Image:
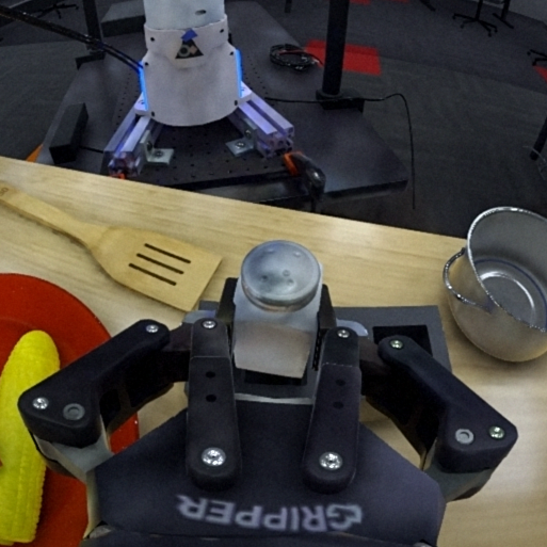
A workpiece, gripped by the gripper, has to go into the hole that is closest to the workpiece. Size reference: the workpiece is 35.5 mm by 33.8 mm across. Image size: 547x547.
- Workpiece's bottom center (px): (274, 343)
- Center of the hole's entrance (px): (275, 353)
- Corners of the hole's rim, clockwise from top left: (245, 323), (307, 326), (307, 385), (240, 382)
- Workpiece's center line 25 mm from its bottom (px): (276, 321)
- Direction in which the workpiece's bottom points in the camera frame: [0.00, 0.75, 0.66]
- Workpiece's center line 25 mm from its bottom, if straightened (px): (276, 320)
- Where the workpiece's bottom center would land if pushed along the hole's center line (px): (273, 349)
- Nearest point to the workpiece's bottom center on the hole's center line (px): (275, 347)
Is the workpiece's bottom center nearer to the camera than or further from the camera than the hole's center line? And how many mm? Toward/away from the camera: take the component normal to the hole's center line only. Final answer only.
2.5 mm further
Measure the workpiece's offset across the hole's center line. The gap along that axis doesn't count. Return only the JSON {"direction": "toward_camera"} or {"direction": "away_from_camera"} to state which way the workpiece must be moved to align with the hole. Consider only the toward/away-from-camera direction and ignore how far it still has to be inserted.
{"direction": "toward_camera"}
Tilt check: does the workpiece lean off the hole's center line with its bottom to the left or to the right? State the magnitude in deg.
0°
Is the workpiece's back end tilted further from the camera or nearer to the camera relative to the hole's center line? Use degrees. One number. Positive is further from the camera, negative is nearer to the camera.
0
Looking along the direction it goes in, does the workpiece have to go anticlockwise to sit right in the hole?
Yes
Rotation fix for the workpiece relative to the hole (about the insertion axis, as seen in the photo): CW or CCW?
CCW
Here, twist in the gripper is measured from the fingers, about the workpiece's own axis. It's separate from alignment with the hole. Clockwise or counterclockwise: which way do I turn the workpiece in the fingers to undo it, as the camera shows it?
counterclockwise
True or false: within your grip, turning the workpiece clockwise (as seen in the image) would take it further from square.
True
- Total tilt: 0°
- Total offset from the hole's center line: 2.6 mm
